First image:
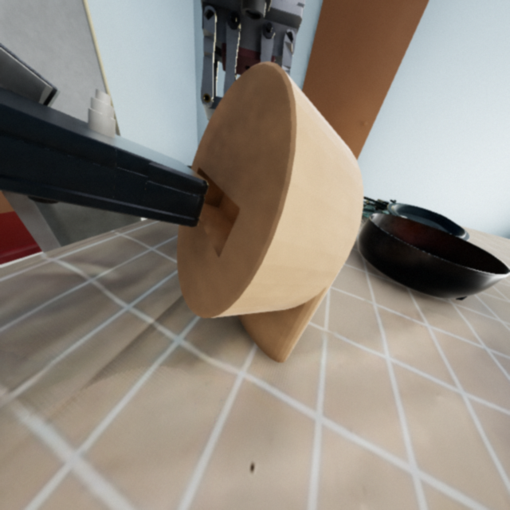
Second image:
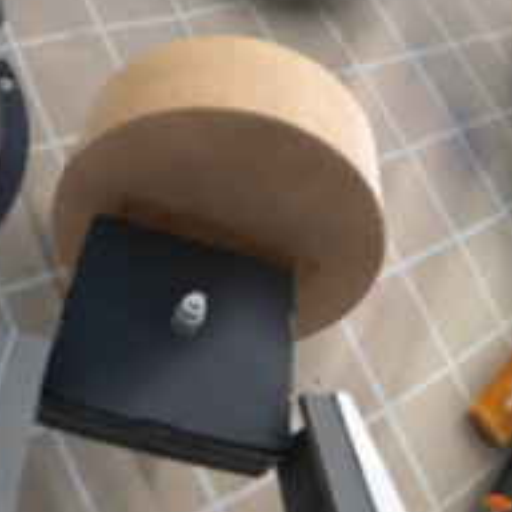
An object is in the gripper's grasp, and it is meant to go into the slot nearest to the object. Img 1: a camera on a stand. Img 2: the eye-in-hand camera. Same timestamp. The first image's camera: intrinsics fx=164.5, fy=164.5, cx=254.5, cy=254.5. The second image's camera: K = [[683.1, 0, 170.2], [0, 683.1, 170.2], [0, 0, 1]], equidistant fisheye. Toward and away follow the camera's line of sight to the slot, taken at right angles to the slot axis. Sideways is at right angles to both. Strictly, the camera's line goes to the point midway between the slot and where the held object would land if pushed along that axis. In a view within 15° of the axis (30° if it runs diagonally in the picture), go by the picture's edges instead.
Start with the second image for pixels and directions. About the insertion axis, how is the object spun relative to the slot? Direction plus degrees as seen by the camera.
CCW 4.2°

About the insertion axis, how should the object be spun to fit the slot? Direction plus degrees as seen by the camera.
CW 4.2°

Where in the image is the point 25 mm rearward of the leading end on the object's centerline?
(177, 331)

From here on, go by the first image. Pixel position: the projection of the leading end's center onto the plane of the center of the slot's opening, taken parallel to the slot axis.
(203, 193)

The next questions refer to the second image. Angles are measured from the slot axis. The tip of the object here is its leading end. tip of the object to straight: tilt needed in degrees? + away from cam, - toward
+1.8°

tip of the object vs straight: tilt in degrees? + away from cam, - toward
-1.8°

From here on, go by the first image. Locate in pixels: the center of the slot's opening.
(206, 201)

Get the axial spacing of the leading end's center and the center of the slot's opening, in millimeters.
6.9

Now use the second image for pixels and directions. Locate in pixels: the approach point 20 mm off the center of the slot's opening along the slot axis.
(207, 305)

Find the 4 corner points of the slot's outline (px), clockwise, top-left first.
(125, 192), (323, 264), (295, 301), (107, 235)

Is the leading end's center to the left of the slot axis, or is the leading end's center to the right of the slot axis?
Left

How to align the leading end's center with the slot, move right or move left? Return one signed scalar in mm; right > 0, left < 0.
6.8

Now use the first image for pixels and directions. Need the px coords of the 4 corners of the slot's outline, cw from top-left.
(198, 166), (240, 209), (218, 258), (189, 198)

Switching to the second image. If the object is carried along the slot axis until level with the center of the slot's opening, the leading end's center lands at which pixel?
(192, 238)

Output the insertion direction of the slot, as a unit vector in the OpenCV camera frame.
[0.15, -0.62, 0.77]

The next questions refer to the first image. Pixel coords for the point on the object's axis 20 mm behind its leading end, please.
(130, 168)

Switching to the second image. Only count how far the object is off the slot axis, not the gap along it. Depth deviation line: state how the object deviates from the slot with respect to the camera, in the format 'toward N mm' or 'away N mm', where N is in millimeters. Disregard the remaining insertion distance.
toward 3.4 mm

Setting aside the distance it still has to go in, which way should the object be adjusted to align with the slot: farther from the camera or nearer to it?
Farther

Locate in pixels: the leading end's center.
(189, 256)

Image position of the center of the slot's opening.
(215, 250)

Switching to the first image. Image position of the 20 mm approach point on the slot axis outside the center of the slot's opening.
(152, 183)

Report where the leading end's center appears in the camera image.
(188, 187)

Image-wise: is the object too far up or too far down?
Too far up

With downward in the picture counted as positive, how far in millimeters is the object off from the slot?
-3.2 mm
